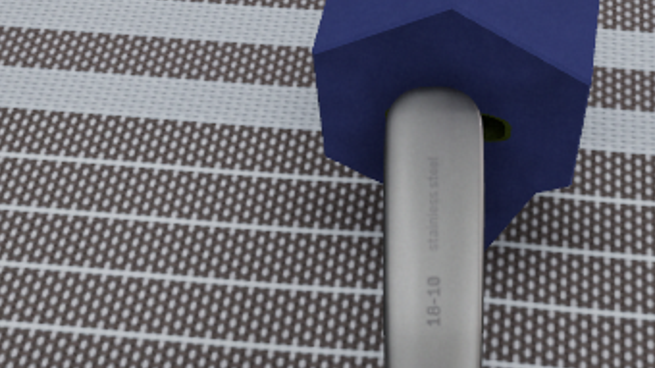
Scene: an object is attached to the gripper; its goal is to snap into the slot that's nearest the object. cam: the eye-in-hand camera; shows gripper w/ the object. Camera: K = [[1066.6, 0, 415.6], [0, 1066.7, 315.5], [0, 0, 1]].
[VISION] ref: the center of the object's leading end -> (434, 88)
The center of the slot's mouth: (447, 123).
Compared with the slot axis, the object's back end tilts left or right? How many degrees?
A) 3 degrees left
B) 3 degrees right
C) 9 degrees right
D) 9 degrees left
C
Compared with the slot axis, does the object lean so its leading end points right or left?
left
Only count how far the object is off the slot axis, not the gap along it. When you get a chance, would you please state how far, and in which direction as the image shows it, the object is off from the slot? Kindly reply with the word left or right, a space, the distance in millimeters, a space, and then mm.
left 2.8 mm
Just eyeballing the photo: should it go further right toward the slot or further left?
It should go further right.
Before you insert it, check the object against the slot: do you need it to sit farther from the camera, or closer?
Farther
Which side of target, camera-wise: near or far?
Near.
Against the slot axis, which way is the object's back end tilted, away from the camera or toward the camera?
away
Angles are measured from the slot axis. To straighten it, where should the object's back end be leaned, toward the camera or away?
It should be leaned toward the camera.
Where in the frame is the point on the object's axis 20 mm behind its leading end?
(433, 213)
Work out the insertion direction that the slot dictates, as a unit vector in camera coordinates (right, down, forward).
[0.16, -0.85, 0.51]
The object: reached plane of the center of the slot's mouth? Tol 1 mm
yes
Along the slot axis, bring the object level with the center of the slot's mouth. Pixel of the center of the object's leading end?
(434, 87)
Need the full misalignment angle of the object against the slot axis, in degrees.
10
